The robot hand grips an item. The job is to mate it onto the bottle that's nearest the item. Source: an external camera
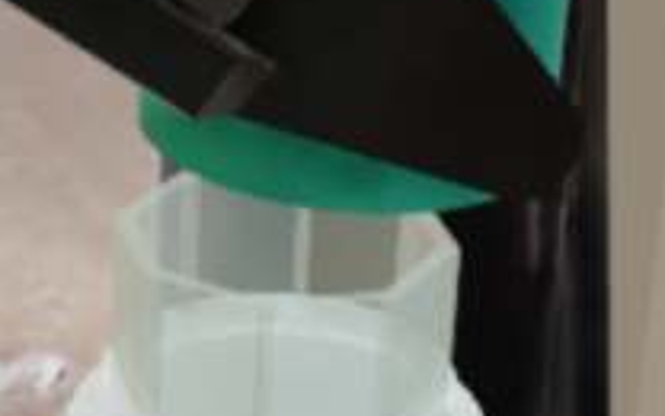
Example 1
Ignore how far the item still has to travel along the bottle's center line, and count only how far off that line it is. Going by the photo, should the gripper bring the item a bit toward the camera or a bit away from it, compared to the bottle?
A bit toward the camera, 6.3 mm.

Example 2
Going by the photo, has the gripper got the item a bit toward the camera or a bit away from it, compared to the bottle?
A bit away from the camera, 6.3 mm.

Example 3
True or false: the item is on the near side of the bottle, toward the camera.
False

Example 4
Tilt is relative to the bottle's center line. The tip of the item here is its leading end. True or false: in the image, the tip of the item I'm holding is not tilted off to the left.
False

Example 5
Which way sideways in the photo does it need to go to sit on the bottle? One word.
left

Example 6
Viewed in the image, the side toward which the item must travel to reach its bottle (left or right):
Left

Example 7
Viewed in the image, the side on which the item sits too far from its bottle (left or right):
Right
